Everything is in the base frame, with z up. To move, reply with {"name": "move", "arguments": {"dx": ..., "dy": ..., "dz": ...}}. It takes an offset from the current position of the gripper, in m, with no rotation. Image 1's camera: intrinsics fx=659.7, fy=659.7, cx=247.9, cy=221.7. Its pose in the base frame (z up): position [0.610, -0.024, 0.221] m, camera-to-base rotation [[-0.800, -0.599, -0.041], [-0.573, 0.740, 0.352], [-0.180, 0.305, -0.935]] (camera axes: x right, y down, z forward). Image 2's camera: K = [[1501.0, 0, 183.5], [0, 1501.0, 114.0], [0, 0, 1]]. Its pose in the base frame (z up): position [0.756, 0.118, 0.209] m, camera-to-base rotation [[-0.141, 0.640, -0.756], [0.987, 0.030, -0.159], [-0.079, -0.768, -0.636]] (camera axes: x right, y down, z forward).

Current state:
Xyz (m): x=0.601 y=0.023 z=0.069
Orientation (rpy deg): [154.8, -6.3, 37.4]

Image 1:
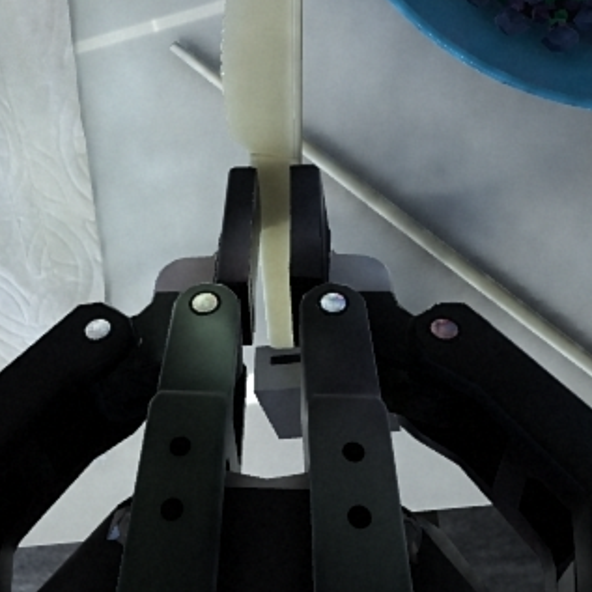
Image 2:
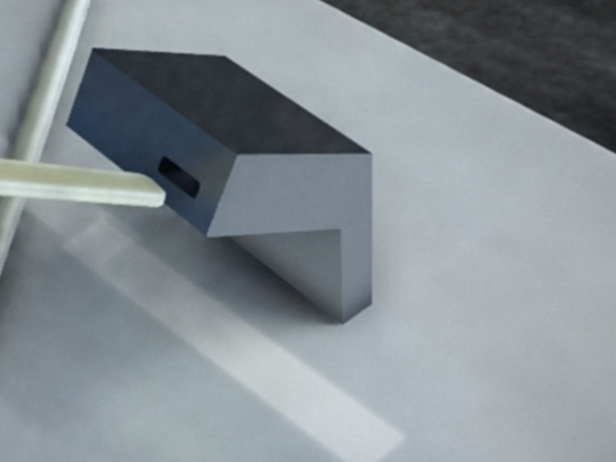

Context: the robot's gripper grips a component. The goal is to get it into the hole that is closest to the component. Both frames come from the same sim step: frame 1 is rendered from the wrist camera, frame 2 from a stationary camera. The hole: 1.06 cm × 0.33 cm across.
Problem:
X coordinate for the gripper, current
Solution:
0.601

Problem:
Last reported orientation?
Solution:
[154.8, -6.3, 37.4]

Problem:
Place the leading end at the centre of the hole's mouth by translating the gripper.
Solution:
{"name": "move", "arguments": {"dx": -0.004, "dy": 0.003, "dz": 0.000}}
